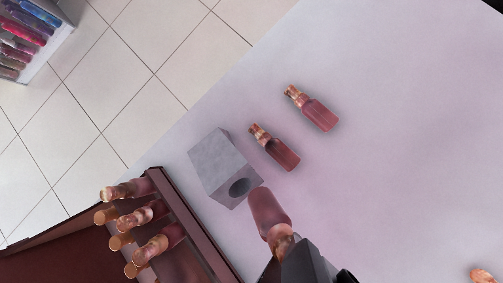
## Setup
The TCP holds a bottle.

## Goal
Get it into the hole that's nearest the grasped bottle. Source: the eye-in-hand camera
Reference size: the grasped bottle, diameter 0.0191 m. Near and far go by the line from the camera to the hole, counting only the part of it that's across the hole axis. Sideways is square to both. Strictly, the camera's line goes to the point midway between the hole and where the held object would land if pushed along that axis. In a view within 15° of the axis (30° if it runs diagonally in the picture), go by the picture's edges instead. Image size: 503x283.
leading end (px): (259, 196)
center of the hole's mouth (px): (240, 187)
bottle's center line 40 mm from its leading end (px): (282, 240)
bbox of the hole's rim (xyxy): [228, 177, 251, 197]
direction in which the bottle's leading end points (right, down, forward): [-0.24, -0.24, 0.94]
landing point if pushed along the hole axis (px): (248, 182)
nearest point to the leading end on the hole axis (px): (251, 203)

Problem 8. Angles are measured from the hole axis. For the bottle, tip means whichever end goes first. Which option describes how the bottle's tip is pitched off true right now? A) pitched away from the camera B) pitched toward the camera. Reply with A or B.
A

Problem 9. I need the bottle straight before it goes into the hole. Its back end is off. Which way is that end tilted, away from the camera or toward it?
Toward the camera.

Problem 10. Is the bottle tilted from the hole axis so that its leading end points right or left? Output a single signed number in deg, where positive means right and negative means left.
7

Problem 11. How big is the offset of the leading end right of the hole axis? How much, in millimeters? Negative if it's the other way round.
7.4

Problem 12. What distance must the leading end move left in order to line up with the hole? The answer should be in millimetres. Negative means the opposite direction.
7.4
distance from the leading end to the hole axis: 7.4 mm
